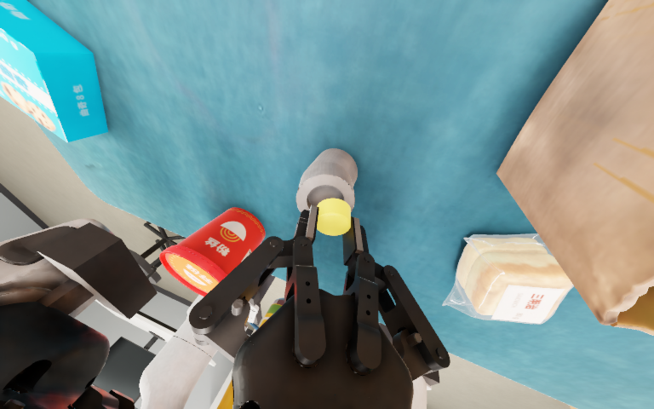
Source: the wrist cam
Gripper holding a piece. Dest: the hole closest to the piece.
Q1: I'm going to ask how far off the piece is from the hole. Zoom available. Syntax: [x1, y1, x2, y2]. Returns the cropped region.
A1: [290, 160, 390, 260]
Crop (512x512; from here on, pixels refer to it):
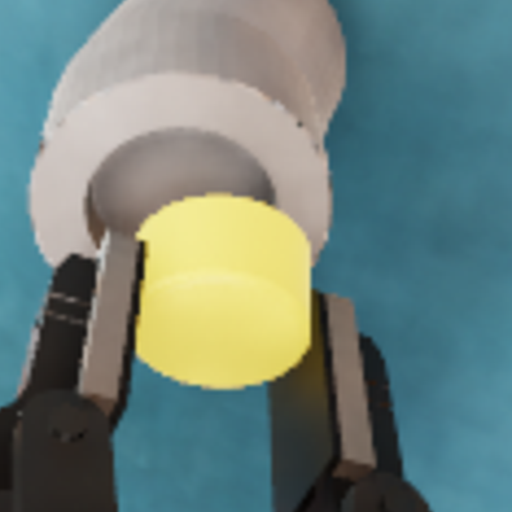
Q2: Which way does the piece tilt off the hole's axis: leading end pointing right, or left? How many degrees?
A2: right, 3°
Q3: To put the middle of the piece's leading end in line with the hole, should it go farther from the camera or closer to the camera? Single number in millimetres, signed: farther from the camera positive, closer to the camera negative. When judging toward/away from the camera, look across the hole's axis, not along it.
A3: 2
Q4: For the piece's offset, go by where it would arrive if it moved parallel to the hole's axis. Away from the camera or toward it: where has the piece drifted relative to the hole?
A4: Toward it
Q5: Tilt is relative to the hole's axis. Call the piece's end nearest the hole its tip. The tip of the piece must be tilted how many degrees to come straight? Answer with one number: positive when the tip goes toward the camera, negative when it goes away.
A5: -13°
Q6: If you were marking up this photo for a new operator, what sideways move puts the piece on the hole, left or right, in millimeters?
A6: Left, 7 mm
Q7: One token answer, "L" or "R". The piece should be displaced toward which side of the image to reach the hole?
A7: L
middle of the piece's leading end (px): (221, 258)
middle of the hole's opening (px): (180, 213)
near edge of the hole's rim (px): (180, 127)
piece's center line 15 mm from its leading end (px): (217, 326)
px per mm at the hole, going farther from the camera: 4.4
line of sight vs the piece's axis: 48°
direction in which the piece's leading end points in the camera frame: [0.07, -0.72, 0.69]
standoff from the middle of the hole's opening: 18 mm
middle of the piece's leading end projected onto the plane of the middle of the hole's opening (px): (220, 204)
